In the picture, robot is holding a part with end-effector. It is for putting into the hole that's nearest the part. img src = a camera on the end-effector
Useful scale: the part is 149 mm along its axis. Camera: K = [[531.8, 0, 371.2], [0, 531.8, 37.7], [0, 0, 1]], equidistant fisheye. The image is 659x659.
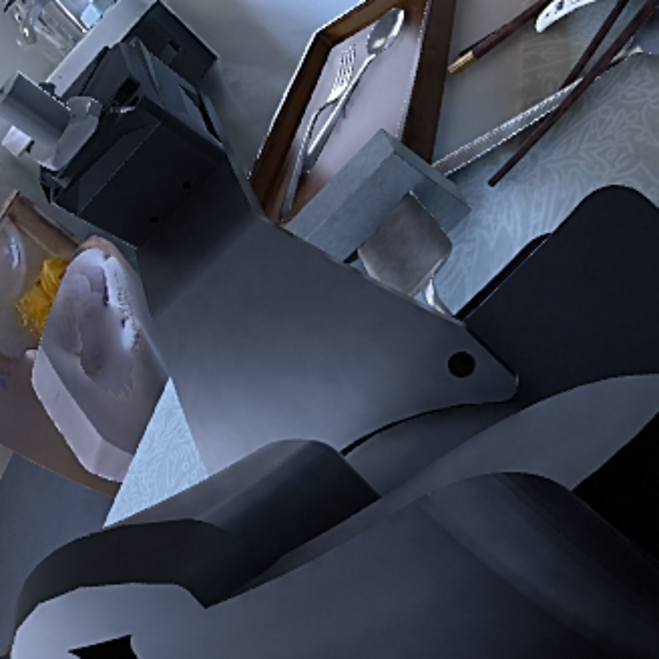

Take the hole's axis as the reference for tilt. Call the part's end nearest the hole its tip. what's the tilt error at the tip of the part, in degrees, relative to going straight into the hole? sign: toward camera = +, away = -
-3°
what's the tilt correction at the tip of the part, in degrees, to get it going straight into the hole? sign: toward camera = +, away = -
+3°
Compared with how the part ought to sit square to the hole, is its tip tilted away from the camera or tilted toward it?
Away from the camera
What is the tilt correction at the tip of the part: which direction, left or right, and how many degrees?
Right, 8°
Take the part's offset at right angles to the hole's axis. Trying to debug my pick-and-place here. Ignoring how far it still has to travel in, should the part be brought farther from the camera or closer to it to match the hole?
Farther
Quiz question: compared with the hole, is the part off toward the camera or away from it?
Toward it
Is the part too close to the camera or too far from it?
Too close
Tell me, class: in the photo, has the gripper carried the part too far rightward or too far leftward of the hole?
It has carried it too far rightward.
